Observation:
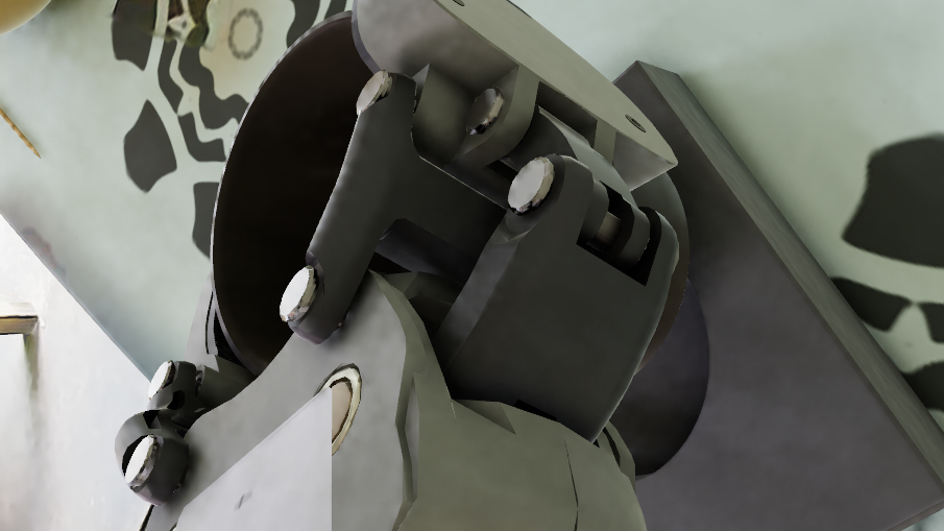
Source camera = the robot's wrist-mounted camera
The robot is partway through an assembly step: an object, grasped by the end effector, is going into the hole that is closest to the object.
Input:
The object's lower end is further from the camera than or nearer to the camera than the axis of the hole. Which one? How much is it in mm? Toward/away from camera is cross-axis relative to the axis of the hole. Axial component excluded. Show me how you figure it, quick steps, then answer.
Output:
Leading end at (581, 265), hole at (577, 347)
Gap along the axis ≈ 9.2 mm
Pushed straight in, it lands at (599, 264)
Its miss has a component of 31.5 px nearer to the camera
Scale that way ≈ 3.49 px/mm
Offset = 31.5 / 3.49 = 9.0 mm
Answer: 9.0 mm nearer
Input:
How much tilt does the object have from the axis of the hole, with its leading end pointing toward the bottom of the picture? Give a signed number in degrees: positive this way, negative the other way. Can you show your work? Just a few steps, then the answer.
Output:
Leading end at (581, 265)
50 mm back along its center line: (428, 222)
If it were straight, that would be at (458, 269)
The difference has a component of 52.3 px toward the top of the picture
At about 4.87 px/mm, that's 52.3 / 4.87 = 10.7 mm
Its back end leans asin(10.7 / 50) = 12° that way, so its leading end points toward the bottom of the picture
Answer: +12
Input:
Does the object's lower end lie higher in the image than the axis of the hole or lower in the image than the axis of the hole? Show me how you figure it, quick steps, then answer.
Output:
Leading end at (581, 265), hole at (577, 347)
Gap along the axis ≈ 9.2 mm
Pushed straight in, it lands at (599, 264)
Its miss has a component of 79.5 px toward the top of the picture
Scale that way ≈ 4.02 px/mm
Offset = 79.5 / 4.02 = 19.8 mm
Answer: higher
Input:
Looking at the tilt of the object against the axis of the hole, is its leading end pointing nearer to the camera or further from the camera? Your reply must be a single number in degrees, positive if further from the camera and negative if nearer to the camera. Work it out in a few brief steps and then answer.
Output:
Leading end at (581, 265)
50 mm back along its center line: (428, 222)
If it were straight, that would be at (458, 269)
The difference has a component of 30.6 px further from the camera
At about 3.89 px/mm, that's 30.6 / 3.89 = 7.9 mm
Its back end leans asin(7.9 / 50) = 9° that way, so its leading end points nearer to the camera
Answer: -9
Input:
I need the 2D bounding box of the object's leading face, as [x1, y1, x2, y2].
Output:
[488, 140, 692, 398]
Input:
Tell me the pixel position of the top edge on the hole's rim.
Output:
(560, 210)
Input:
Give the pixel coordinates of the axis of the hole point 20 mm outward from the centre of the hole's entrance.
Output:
(535, 354)
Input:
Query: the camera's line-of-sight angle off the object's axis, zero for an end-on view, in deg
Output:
41
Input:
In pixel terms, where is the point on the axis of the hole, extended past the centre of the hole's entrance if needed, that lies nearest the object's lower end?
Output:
(558, 350)
